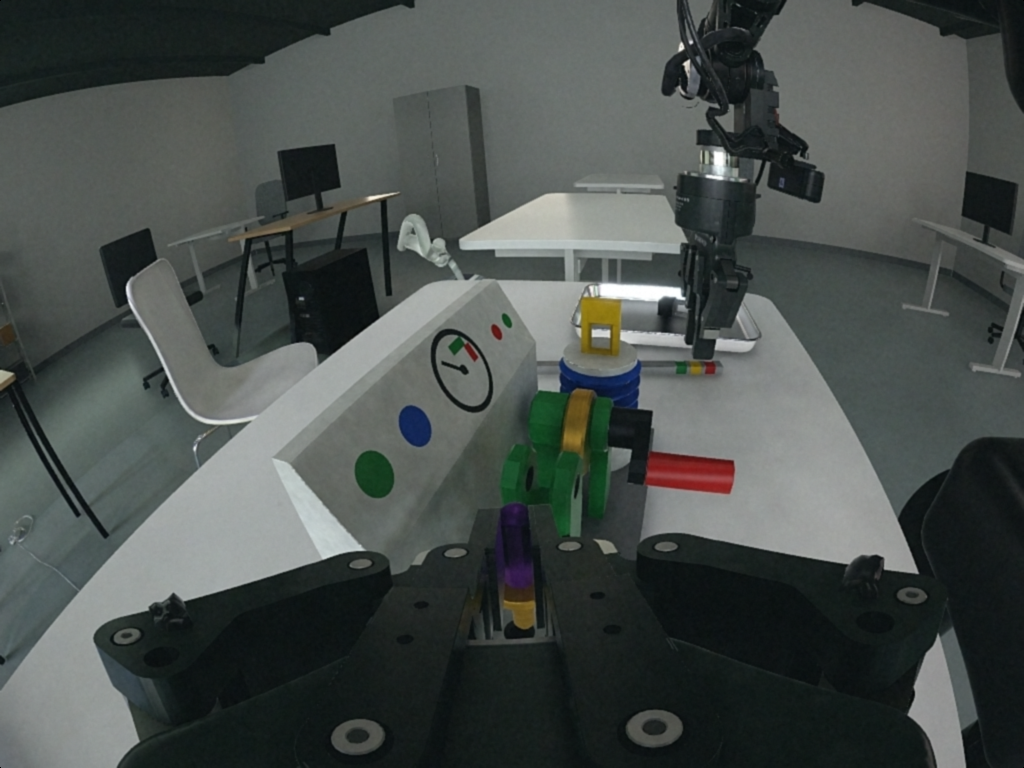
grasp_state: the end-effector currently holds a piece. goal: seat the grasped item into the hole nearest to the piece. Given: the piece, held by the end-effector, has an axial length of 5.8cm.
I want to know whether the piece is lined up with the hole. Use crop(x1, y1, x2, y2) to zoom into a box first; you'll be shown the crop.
crop(450, 590, 580, 720)
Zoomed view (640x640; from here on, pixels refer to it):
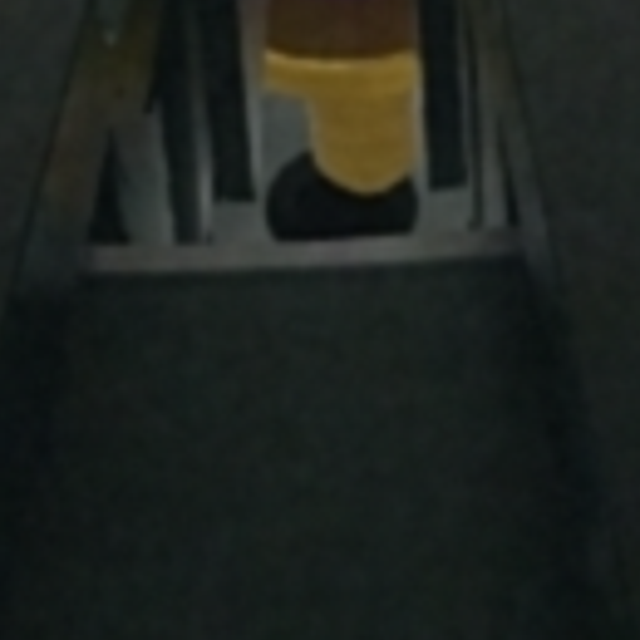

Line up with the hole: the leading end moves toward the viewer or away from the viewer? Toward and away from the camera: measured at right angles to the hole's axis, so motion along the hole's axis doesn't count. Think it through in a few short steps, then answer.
Leading end at (369, 169), hole at (341, 206)
Gap along the axis ≈ 14.5 mm
Pushed straight in, it lands at (378, 251)
Its miss has a component of 49.0 px toward the viewer
Scale that way ≈ 10.4 px/mm
Offset = 49.0 / 10.4 = 4.7 mm
So: Away

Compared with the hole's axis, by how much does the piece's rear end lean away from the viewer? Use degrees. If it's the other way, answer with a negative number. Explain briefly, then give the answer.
If it were straight, the piece would be seen about 29° from end-on
It's seen about 36° from end-on
Its rear end leans 36 - 29 = 7° away from the viewer, so its leading end points toward the viewer
So: 7
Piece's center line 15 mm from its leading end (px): (357, 49)
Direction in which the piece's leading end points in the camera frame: [0.07, 0.92, 0.38]
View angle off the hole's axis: 28°
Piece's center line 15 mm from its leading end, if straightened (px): (358, 71)
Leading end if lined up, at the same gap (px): (330, 122)
